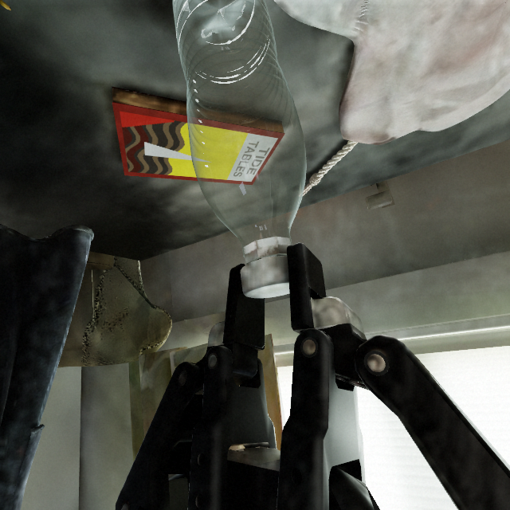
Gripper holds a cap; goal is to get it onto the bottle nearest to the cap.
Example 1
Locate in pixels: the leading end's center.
(270, 267)
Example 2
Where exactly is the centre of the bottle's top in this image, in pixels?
(269, 261)
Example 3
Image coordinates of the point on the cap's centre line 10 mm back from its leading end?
(274, 287)
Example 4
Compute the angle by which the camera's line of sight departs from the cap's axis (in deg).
72°
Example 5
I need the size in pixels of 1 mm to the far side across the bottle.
0.5
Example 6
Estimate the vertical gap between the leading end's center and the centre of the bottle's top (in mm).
3.4 mm
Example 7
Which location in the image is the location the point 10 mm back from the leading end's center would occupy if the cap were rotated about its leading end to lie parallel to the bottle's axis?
(274, 287)
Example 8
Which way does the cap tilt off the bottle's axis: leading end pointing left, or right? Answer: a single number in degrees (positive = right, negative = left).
1
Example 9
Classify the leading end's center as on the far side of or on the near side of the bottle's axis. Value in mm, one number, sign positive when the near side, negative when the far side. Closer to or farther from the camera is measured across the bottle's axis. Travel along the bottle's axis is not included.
2.0
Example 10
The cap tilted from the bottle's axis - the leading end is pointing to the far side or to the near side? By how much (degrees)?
far side, 6°
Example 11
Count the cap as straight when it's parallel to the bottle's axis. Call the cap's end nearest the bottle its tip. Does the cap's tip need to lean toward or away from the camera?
It needs to lean toward the camera.
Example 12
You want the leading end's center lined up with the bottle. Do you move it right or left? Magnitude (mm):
right, 0.2 mm
